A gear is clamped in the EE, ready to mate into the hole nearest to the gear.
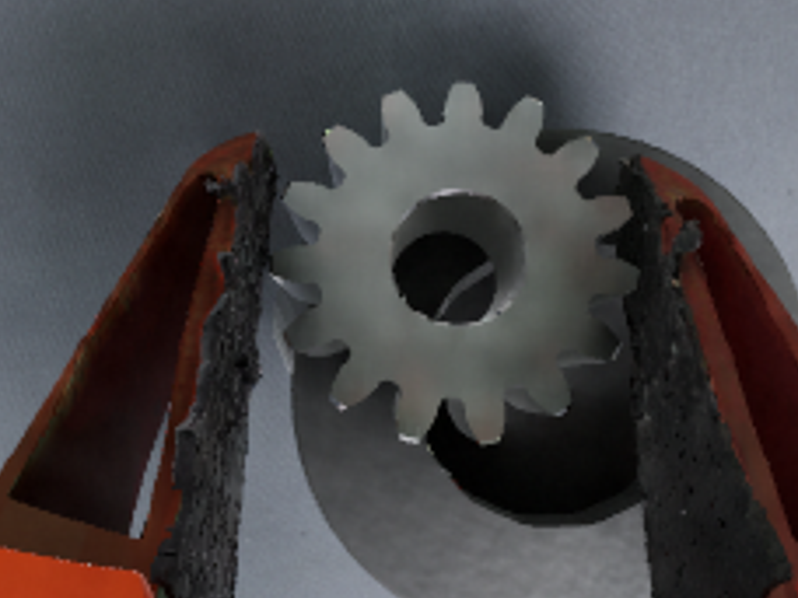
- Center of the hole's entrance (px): (565, 381)
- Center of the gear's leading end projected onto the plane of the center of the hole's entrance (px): (442, 288)

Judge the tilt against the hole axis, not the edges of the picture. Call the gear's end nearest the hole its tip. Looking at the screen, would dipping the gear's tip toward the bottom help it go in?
Yes

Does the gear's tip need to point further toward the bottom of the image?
Yes
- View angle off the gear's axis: 8°

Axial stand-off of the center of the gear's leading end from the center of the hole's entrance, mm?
Can't tell exactly when looking along the axis: roughly 1 to 14 mm. A look from the side would help.

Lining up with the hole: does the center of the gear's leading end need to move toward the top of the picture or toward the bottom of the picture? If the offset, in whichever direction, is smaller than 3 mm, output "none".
Down

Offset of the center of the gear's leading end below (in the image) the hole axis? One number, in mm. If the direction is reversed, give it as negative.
-15
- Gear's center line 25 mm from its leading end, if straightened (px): (447, 247)
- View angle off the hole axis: 10°
